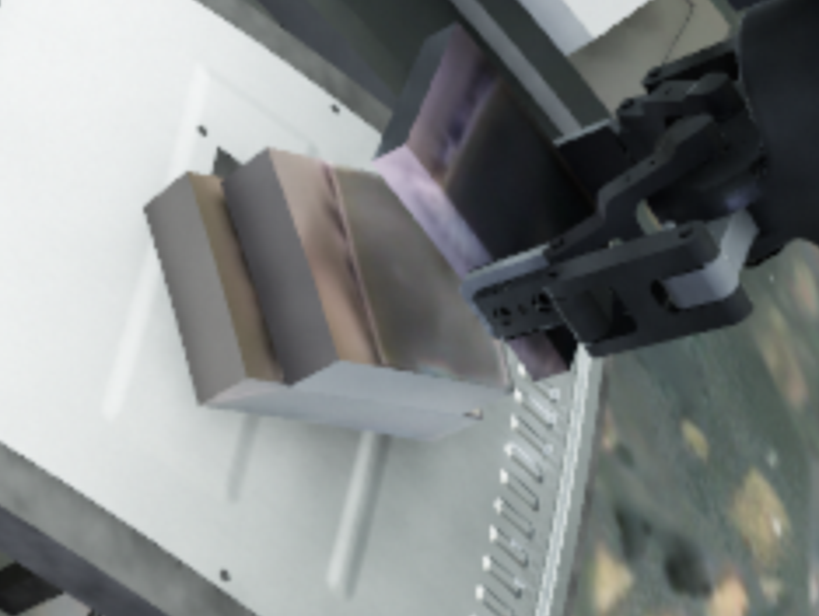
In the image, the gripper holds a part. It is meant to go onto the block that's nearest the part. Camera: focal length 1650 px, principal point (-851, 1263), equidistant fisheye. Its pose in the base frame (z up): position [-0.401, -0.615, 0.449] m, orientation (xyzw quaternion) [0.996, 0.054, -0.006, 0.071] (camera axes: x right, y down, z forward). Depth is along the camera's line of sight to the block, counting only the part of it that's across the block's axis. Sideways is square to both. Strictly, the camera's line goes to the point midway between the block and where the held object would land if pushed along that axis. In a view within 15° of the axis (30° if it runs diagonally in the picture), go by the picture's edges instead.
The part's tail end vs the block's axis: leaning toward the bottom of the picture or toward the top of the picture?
Down

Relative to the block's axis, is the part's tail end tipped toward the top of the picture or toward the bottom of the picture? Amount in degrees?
Down, 5°

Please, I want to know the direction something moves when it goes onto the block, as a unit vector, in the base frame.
[0.00, 0.00, -1.00]

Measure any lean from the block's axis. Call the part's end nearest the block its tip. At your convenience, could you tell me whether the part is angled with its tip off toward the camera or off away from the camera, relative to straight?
Toward

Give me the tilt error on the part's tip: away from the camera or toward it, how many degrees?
Toward the camera, 2°

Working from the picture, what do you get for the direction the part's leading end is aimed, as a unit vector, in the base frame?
[-0.08, 0.04, -1.00]

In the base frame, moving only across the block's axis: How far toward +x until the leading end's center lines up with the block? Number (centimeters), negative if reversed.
0.40

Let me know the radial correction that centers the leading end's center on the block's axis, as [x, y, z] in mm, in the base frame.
[4.0, -2.7, 0.0]

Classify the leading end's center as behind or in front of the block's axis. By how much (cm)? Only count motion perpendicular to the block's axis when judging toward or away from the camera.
In front, 0.13 cm
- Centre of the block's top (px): (398, 270)
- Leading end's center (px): (483, 204)
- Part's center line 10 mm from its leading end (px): (504, 195)
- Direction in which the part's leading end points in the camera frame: [-0.05, -0.19, 0.98]
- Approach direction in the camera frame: [0.02, -0.14, 0.99]
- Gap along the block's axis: 5.05 cm
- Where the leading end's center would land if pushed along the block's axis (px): (388, 259)
